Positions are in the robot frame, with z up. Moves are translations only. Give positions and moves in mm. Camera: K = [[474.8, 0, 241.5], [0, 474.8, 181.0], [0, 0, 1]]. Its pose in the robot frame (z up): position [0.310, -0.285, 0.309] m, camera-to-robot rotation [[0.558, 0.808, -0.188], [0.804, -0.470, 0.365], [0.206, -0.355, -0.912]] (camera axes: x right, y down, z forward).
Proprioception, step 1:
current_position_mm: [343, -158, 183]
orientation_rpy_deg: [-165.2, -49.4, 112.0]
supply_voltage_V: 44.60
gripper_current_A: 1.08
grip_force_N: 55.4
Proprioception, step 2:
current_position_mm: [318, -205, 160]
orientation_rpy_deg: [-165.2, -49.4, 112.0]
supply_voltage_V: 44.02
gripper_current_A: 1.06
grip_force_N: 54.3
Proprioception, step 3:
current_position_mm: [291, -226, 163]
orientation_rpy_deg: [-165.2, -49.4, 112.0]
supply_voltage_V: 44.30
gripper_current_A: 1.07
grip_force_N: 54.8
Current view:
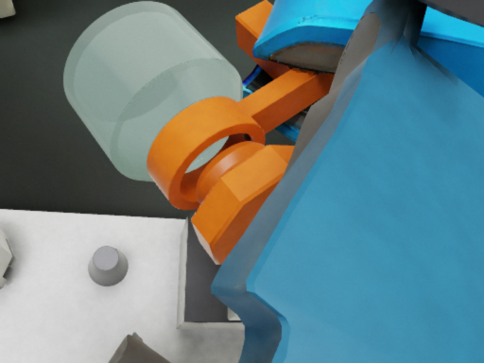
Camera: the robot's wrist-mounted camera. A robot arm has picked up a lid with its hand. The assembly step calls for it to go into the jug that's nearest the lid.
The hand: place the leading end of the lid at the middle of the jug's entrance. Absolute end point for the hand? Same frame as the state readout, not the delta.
[290, -230, 166]
